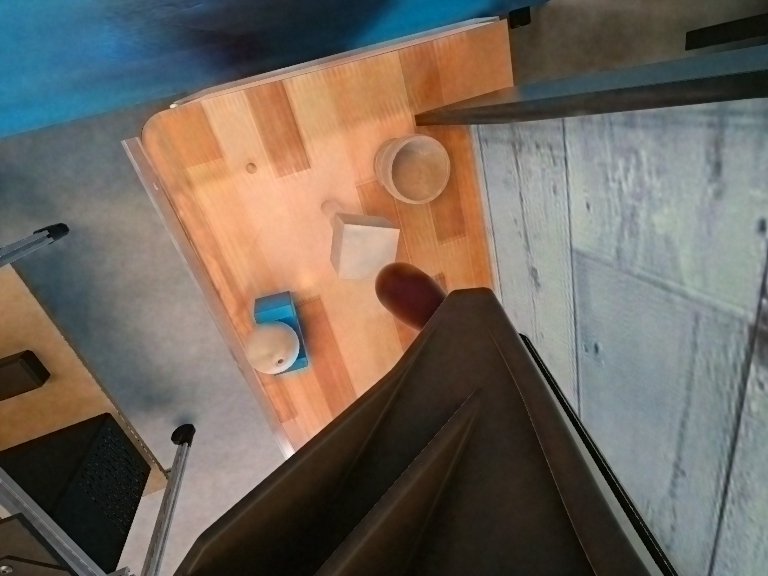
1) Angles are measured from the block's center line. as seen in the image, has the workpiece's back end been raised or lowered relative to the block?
it's been raised.
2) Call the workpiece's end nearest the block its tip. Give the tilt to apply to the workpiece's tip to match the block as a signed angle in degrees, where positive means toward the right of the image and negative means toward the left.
+4°
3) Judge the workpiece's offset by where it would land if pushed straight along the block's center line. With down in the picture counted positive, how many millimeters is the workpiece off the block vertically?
-3 mm
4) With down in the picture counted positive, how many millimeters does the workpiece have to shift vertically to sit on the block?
3 mm
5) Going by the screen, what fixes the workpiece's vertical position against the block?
Bring it lower
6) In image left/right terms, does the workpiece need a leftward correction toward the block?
No
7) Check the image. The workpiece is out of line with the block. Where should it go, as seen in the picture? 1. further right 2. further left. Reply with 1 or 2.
1
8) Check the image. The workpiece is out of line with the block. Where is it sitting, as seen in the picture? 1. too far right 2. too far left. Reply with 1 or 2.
2
